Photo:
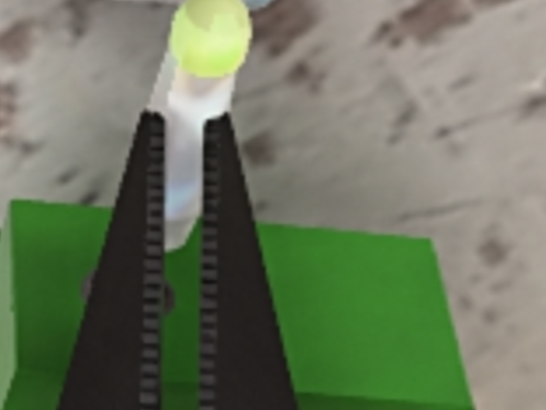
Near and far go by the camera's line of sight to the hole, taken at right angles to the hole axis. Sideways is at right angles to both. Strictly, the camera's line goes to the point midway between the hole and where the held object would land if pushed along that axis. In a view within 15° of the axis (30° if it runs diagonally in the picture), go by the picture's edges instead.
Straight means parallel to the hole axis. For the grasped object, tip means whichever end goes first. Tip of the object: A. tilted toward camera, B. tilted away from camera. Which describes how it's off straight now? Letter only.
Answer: B

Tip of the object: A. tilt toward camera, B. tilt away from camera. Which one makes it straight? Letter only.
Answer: A

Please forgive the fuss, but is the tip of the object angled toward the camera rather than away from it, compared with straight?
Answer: No

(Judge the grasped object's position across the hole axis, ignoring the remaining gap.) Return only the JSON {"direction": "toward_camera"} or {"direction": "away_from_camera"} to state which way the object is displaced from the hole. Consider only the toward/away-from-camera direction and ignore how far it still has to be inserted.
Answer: {"direction": "away_from_camera"}

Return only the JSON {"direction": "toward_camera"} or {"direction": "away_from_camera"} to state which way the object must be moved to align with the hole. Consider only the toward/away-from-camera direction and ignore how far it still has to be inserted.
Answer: {"direction": "toward_camera"}

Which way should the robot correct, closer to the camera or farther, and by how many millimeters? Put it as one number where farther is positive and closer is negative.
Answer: -3.0 mm

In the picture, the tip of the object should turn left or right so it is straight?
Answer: left
